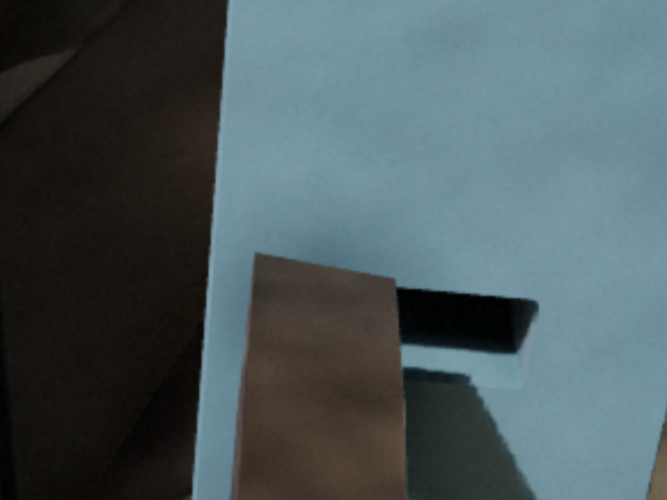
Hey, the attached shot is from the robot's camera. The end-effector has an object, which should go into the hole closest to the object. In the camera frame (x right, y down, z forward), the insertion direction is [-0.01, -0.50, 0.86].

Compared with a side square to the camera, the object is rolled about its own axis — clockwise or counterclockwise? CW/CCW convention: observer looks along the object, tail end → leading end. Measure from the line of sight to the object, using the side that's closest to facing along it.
clockwise
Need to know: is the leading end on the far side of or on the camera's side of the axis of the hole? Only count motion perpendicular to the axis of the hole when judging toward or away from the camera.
camera's side
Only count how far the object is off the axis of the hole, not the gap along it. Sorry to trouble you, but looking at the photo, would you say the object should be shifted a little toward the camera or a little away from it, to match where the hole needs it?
away
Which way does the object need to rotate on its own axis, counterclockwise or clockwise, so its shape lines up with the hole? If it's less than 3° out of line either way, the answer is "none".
counterclockwise
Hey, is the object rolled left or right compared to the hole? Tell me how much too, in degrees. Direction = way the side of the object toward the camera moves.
6° right
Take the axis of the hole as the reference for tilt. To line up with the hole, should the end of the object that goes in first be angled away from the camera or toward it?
away
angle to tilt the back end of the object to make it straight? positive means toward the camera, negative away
+5°
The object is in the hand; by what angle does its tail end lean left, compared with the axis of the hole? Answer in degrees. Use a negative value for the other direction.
+1
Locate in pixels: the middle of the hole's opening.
[438, 337]
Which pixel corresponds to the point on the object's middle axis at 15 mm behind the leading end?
[321, 395]
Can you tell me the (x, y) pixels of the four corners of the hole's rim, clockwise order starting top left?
[349, 282], [540, 300], [524, 390], [338, 373]
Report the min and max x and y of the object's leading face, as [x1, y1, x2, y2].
[253, 250, 395, 287]
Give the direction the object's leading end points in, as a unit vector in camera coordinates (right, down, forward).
[0.00, -0.57, 0.82]
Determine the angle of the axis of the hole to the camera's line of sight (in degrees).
29
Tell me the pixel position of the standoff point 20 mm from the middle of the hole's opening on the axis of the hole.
[453, 485]
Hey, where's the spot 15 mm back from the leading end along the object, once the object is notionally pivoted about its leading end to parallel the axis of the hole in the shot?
[322, 378]
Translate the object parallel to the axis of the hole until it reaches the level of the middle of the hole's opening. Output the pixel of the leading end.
[325, 225]
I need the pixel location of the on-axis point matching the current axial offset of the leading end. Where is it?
[443, 384]
